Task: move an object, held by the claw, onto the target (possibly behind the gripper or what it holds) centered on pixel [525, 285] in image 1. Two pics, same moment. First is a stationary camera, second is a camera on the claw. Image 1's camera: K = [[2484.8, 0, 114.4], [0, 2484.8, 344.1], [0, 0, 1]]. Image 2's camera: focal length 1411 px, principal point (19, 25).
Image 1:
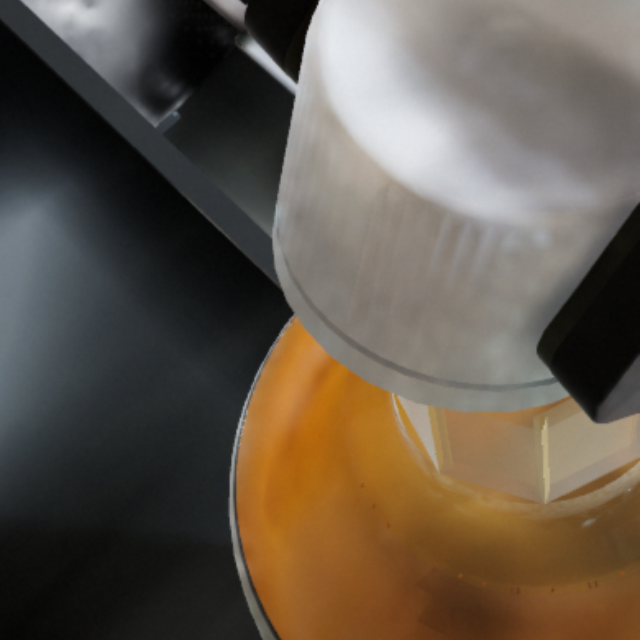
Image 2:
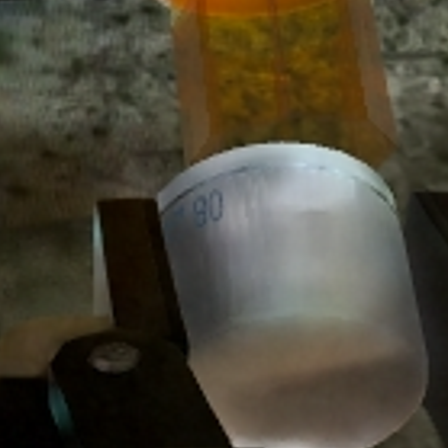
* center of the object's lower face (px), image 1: (460, 256)
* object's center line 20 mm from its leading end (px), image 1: (508, 99)
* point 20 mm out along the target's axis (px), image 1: (522, 190)
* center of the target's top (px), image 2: (290, 160)
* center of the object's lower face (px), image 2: (269, 230)
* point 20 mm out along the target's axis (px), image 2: (315, 316)
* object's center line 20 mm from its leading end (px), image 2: (289, 365)
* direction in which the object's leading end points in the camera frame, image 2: [0.02, -0.65, 0.76]
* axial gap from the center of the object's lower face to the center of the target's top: 7.4 mm
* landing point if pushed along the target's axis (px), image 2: (261, 175)
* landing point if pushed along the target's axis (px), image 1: (463, 289)

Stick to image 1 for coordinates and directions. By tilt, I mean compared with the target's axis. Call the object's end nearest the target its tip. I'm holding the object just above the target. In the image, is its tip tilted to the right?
No

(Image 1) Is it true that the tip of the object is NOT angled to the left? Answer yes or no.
no

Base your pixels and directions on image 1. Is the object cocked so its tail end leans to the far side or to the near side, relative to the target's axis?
far side

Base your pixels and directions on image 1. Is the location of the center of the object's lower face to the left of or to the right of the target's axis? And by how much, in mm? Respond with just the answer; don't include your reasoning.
left, 5.2 mm

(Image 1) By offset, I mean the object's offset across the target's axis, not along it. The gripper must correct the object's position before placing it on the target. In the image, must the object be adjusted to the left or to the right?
To the right

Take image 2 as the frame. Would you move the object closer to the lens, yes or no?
Yes
